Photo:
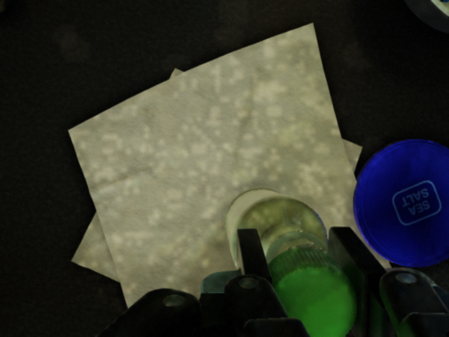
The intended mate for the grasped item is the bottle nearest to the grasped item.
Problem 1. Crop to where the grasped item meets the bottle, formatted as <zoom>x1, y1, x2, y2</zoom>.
<zoom>190, 187, 340, 337</zoom>
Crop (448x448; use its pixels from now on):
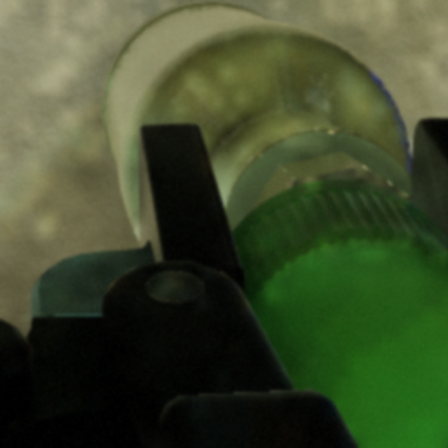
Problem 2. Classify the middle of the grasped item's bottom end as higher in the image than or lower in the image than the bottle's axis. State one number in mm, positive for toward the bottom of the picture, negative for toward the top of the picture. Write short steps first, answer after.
Leading end at (333, 301), bottle at (345, 255)
Gap along the axis ≈ 23.8 mm
Pushed straight on, it lands at (293, 254)
Its miss has a component of 2.1 px toward the top of the picture
Scale that way ≈ 8.49 px/mm
Offset = 2.1 / 8.49 = 0.2 mm
Answer: -0.2
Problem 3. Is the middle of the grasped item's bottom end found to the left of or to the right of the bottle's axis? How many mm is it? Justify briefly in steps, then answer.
Leading end at (333, 301), bottle at (345, 255)
Gap along the axis ≈ 23.8 mm
Pushed straight on, it lands at (293, 254)
Its miss has a component of 52.2 px left
Scale that way ≈ 8.39 px/mm
Offset = 52.2 / 8.39 = 6.2 mm
Answer: 6.2 mm left
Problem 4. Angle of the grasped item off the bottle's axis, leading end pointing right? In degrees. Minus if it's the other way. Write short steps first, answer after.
Leading end at (333, 301)
10 mm back along its center line: (353, 342)
If it were straight, that would be at (353, 326)
The difference has a component of 0.5 px left
At about 10.33 px/mm, that's 0.5 / 10.33 = 0.0 mm
Its back end leans asin(0.0 / 10) = 0° that way
Answer: 0
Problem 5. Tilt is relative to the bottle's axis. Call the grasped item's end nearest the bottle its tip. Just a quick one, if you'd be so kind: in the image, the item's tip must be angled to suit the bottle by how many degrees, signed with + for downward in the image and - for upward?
+9°
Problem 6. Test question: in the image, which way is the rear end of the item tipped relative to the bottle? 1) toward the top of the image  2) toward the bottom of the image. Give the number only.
2
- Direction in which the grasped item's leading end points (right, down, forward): [-0.04, -0.15, 0.99]
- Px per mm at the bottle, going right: 8.4
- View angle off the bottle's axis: 16°
